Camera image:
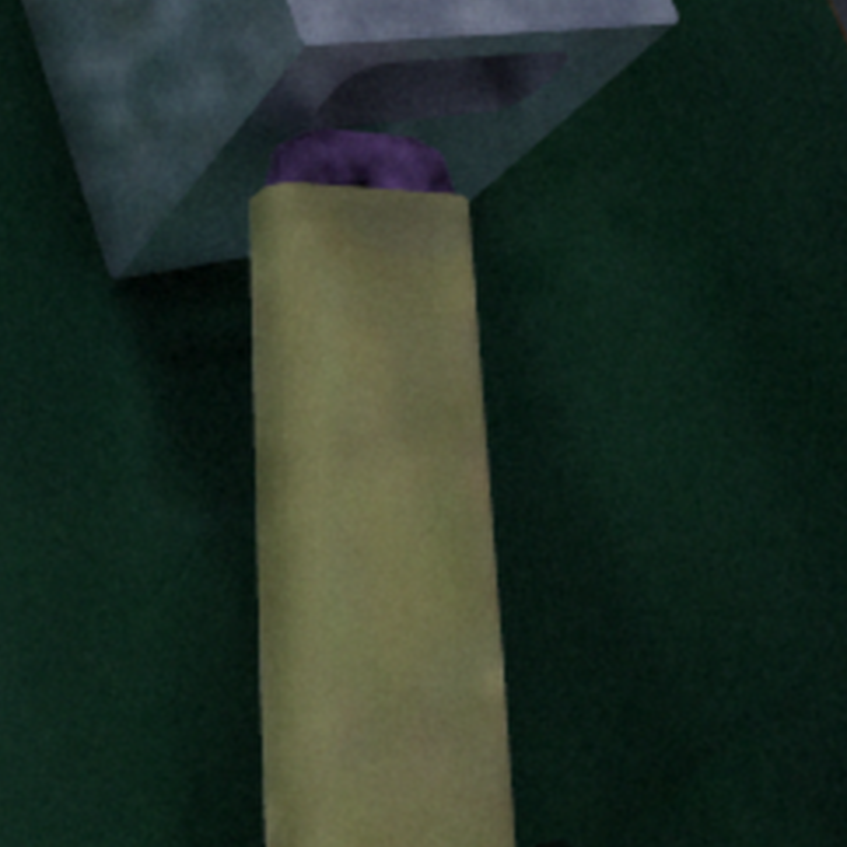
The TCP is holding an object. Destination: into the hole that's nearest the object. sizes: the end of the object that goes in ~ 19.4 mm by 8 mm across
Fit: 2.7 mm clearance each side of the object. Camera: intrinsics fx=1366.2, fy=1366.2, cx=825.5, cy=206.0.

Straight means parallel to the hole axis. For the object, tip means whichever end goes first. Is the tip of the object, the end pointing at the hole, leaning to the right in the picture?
Yes

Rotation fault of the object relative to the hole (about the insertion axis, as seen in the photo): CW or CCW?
CCW

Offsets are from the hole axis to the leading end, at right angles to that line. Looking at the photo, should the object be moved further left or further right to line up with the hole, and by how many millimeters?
Further right, 9.1 mm

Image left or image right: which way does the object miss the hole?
Image left

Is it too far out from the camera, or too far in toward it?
Too far in toward the camera, 2.2 mm.

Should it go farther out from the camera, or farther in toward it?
Farther out from the camera, 2.2 mm.
